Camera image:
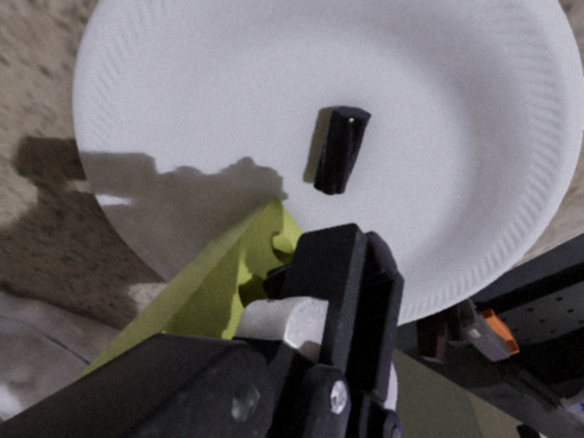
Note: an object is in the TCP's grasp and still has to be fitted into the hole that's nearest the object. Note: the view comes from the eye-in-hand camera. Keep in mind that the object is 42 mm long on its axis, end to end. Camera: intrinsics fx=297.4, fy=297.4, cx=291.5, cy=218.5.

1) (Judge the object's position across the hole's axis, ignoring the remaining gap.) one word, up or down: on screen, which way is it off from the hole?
down
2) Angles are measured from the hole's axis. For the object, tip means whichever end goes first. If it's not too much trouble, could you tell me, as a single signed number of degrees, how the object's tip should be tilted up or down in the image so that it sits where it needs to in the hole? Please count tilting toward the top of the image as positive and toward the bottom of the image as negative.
-4°
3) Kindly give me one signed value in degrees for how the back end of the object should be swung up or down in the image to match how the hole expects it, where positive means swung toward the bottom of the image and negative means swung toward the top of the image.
-4°
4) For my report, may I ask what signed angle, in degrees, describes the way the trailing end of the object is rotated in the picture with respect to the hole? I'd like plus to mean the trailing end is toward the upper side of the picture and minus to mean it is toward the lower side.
-4°
